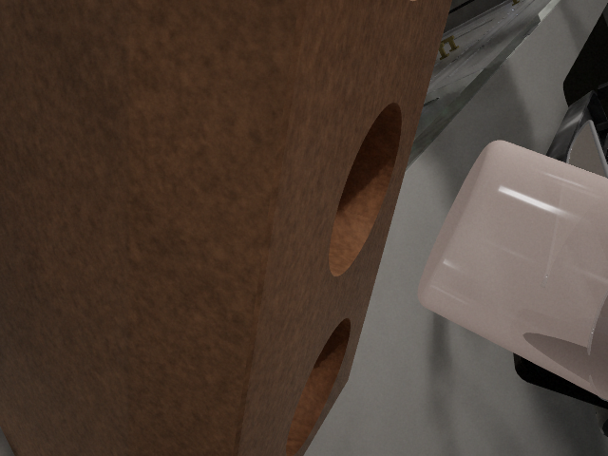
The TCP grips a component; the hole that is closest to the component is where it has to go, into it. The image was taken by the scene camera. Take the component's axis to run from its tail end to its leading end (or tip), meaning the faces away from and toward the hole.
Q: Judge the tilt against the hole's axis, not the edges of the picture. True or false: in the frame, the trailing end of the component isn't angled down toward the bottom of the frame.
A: False

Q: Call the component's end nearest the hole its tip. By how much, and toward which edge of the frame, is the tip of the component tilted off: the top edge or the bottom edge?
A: 5° toward the top edge

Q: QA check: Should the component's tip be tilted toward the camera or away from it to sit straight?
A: The tip should be tilted 8° away from the camera.

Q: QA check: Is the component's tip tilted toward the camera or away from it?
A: The tip is tilted 8° toward the camera.

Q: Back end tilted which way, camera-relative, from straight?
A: Away from the camera.
